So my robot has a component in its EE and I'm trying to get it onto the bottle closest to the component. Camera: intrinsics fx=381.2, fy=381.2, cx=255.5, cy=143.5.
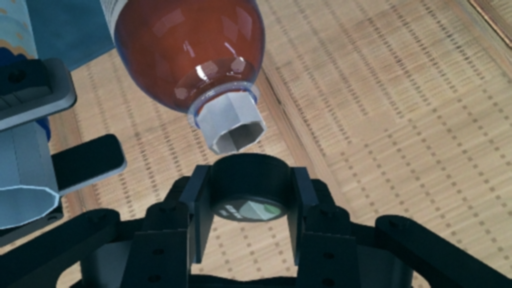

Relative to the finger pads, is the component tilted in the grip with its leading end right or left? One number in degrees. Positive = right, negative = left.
0

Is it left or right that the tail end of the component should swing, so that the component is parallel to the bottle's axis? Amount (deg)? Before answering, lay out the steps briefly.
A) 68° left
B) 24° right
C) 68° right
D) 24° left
Leading end at (250, 169)
10 mm back along its center line: (250, 194)
If it were straight, that would be at (261, 192)
The difference has a component of 10.5 px left
At about 2.65 px/mm, that's 10.5 / 2.65 = 4.0 mm
Its tail end leans asin(4.0 / 10) = 24° that way, so its leading end points right
=> B

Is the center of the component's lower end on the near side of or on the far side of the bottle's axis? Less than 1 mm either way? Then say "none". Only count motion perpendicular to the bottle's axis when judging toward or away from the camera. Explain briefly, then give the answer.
Leading end at (250, 169), bottle at (239, 138)
Gap along the axis ≈ 13.3 mm
Pushed straight on, it lands at (237, 141)
Its miss has a component of 2.1 px to the far side
Scale that way ≈ 1.03 px/mm
Offset = 2.1 / 1.03 = 2.0 mm
=> Far side

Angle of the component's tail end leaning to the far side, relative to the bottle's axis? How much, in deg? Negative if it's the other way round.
-7

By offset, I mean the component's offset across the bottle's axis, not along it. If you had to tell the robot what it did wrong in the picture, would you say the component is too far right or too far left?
I'd say it's too far left.

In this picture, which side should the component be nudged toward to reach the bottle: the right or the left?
It should be nudged toward the right.

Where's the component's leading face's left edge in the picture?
(212, 172)

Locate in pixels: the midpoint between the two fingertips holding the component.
(250, 194)

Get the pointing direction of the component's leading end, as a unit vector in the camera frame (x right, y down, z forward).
[0.01, -0.88, 0.47]

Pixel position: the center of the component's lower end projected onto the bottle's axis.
(252, 167)

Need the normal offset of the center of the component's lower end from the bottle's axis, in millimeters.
2.2 mm
